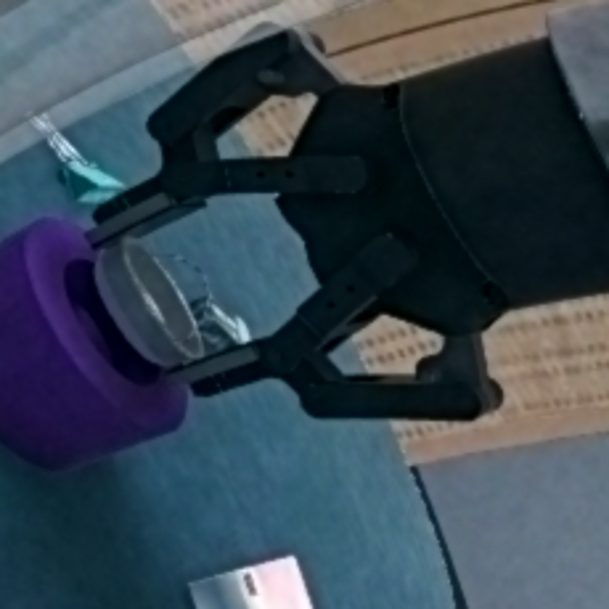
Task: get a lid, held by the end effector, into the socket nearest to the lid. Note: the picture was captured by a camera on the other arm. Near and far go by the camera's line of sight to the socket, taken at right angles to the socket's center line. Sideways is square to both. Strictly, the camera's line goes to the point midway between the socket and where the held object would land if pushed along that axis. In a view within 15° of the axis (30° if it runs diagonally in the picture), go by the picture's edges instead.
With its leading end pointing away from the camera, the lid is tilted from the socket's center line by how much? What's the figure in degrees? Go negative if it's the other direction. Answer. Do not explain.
-7
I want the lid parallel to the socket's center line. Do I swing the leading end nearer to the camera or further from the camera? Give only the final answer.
Further
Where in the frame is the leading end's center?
(126, 313)
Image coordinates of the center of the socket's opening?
(114, 321)
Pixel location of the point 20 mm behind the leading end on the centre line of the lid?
(178, 292)
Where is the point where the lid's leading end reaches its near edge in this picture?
(111, 319)
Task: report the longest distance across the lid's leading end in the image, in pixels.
119
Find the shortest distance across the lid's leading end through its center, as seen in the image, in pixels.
31
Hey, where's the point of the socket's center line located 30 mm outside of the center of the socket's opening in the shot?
(189, 290)
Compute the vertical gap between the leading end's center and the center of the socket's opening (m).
0.0053
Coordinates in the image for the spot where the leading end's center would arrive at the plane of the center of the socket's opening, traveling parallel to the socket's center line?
(113, 318)
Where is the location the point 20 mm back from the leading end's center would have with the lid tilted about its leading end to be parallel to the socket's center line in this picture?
(176, 292)
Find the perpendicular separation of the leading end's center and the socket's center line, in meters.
0.0013
